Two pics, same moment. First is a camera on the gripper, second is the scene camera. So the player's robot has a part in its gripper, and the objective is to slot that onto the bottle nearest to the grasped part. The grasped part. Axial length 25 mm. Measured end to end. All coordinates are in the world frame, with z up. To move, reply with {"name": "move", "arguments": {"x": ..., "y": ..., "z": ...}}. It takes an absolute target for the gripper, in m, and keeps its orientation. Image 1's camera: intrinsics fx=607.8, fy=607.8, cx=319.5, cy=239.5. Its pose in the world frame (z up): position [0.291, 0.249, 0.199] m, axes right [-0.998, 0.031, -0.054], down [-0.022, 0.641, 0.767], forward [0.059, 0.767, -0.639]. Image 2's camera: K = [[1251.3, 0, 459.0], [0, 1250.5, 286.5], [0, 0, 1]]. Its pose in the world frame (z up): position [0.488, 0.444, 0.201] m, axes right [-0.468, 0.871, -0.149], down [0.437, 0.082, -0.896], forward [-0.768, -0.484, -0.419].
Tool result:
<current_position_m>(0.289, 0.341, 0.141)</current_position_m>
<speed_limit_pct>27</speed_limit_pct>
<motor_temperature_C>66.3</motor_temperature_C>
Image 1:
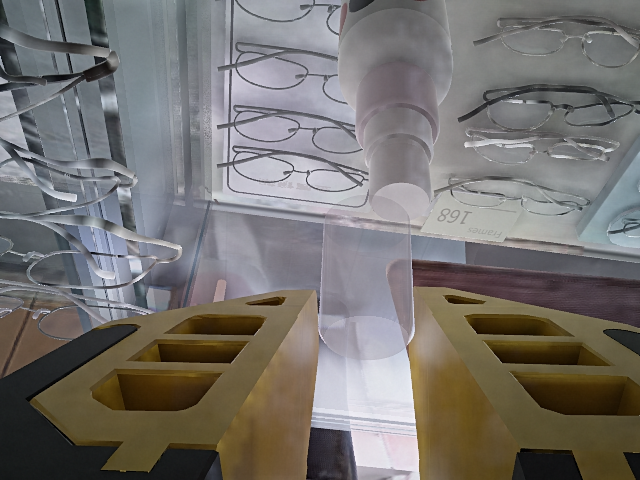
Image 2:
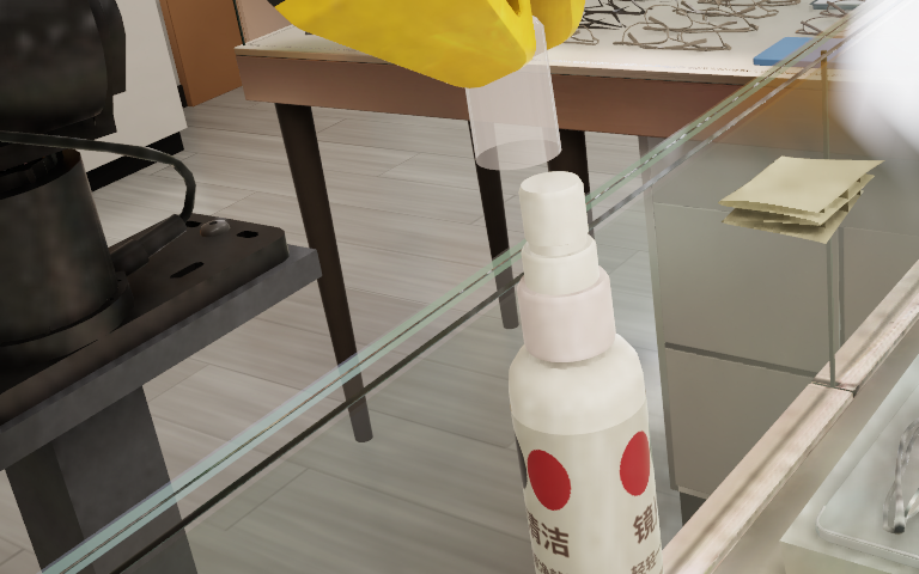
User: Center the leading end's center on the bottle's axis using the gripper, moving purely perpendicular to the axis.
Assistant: {"name": "move", "arguments": {"x": 0.282, "y": 0.343, "z": 0.141}}
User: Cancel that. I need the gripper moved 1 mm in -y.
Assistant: {"name": "move", "arguments": {"x": 0.289, "y": 0.340, "z": 0.141}}
